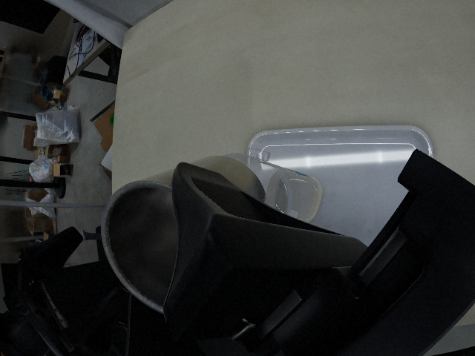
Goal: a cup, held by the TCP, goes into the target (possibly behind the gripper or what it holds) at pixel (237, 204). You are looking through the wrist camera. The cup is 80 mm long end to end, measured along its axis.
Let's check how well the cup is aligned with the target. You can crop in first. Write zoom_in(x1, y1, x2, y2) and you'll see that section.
zoom_in(80, 76, 360, 356)
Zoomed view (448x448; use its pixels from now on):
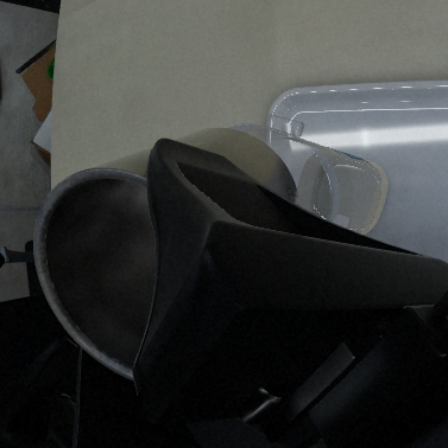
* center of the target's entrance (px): [252, 206]
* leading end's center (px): [222, 205]
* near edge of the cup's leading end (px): [297, 191]
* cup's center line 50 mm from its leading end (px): [171, 250]
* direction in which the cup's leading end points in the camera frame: [0.27, -0.21, 0.94]
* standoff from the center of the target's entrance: 18.6 mm
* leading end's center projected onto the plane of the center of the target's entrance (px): [243, 203]
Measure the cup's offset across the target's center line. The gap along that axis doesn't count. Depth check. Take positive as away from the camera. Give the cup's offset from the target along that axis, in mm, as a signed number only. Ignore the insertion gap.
+4.5
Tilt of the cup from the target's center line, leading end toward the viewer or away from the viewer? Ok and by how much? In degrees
away, 12.0°
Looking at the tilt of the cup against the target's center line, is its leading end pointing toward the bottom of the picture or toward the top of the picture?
up
